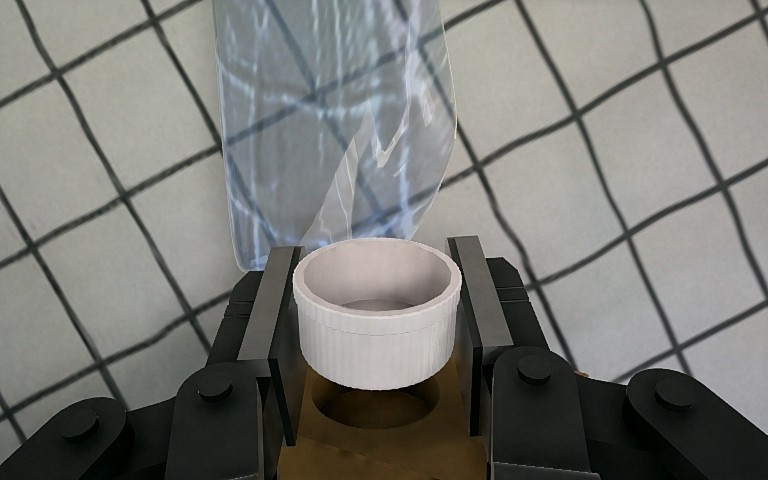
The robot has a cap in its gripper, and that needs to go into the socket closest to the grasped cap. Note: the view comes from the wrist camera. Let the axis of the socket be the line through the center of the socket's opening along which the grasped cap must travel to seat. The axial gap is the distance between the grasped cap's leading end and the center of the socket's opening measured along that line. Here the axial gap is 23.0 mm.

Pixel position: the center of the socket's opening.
(375, 389)
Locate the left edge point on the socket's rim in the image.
(311, 388)
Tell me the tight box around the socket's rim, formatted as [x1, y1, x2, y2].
[311, 356, 439, 429]
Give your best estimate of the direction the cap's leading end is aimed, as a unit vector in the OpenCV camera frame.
[-0.01, 0.91, 0.42]
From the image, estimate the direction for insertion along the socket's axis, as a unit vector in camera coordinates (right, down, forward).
[-0.01, 0.95, 0.30]
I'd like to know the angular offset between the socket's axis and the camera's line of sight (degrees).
57 degrees
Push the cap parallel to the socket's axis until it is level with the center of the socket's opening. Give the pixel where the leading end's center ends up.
(376, 438)
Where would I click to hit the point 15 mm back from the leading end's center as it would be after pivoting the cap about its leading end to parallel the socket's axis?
(377, 274)
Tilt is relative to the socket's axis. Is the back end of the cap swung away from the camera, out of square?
No
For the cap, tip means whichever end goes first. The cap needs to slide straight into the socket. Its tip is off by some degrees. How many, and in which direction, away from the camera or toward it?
7 degrees, away from the camera.
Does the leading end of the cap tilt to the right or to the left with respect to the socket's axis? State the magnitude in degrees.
0 degrees
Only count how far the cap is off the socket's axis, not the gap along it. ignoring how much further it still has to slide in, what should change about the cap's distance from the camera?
make it farther
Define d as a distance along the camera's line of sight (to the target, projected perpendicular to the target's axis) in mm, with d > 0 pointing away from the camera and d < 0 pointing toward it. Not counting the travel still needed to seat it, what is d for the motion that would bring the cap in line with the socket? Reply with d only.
19.2
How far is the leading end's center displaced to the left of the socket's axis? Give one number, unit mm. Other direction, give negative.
-0.3
